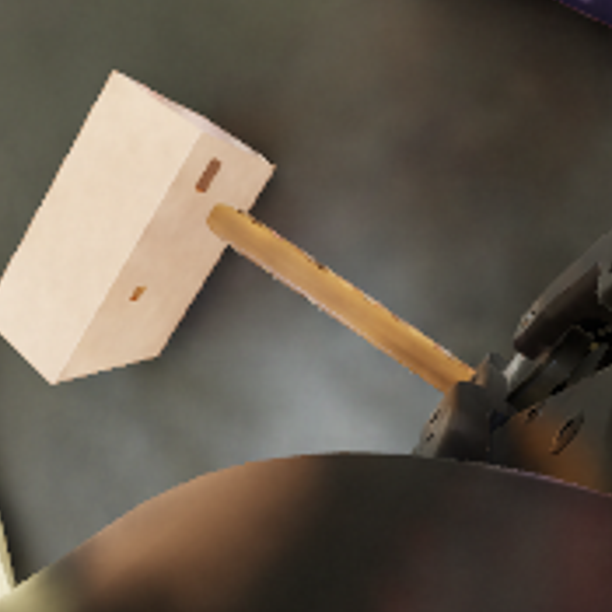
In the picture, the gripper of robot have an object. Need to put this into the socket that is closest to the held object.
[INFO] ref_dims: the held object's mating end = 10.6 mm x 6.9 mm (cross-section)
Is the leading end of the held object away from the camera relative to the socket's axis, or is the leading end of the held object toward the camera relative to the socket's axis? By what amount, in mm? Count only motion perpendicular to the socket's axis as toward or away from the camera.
Unclear from this view: somewhere between 10.0 mm toward and 0.0 mm. A closer look or another angle would help.

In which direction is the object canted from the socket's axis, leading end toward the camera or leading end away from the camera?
Toward

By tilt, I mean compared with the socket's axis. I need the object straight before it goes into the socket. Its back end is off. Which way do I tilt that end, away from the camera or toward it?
Toward the camera.

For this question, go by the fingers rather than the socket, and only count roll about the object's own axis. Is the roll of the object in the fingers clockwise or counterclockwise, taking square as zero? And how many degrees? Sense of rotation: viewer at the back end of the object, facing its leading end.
Unclear from this view: somewhere between 39° clockwise and 9° counterclockwise. A closer look or another angle would help.

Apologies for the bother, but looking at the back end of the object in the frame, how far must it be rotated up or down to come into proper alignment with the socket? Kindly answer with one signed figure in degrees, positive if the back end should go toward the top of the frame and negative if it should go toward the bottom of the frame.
-2°

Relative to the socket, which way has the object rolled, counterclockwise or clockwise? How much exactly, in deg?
Can't tell exactly from this view: somewhere between 39° clockwise and 9° counterclockwise. I'd look again from closer, or from another side.
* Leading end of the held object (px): (213, 212)
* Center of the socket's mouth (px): (208, 175)
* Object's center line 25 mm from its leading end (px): (279, 257)
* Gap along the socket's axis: 9.8 mm
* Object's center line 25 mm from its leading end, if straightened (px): (276, 258)
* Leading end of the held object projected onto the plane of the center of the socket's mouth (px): (190, 195)
